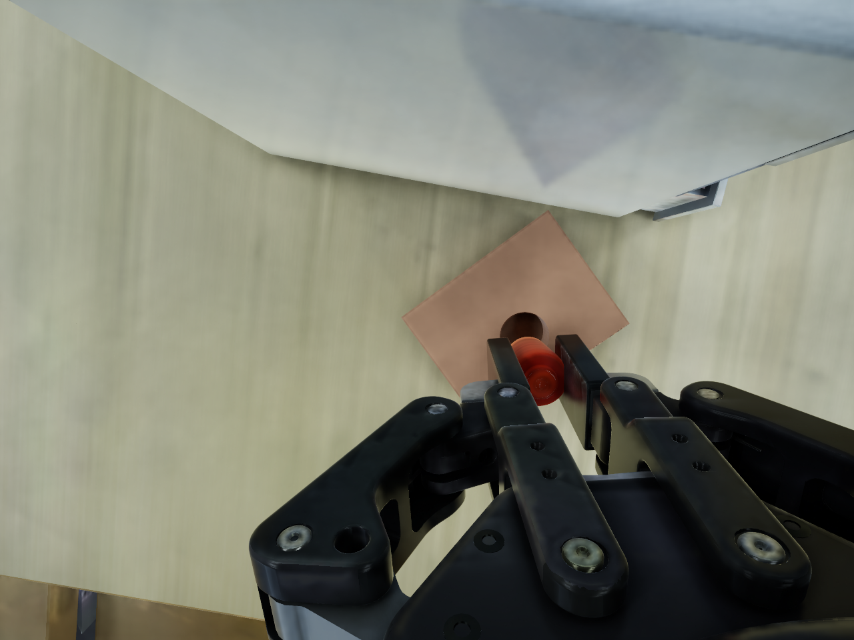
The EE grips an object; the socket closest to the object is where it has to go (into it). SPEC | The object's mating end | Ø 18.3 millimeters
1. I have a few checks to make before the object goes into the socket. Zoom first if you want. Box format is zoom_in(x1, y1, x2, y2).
zoom_in(460, 290, 600, 430)
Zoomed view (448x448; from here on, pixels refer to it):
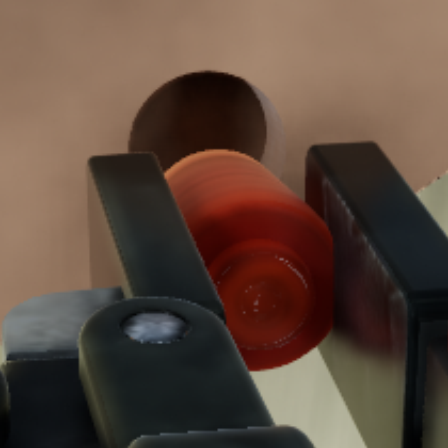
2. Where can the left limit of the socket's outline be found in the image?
(128, 148)
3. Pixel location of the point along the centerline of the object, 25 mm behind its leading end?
(257, 291)
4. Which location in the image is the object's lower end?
(215, 214)
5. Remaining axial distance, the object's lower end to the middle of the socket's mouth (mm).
Hard to tell from nearly end-on: about 2 to 23 mm. A look from the side would settle it.
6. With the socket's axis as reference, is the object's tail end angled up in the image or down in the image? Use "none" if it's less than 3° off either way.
Down
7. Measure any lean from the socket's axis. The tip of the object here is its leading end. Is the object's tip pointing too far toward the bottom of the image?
No
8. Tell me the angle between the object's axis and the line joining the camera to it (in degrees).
20°
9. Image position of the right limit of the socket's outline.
(286, 149)
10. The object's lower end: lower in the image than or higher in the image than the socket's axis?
Lower
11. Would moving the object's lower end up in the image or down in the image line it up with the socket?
Up
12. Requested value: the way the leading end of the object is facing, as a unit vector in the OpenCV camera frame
[0.02, -0.24, 0.97]
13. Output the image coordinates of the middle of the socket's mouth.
(207, 148)
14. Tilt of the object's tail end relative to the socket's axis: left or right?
Right
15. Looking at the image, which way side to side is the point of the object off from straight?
Left
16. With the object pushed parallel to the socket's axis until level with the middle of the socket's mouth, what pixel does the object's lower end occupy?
(205, 199)
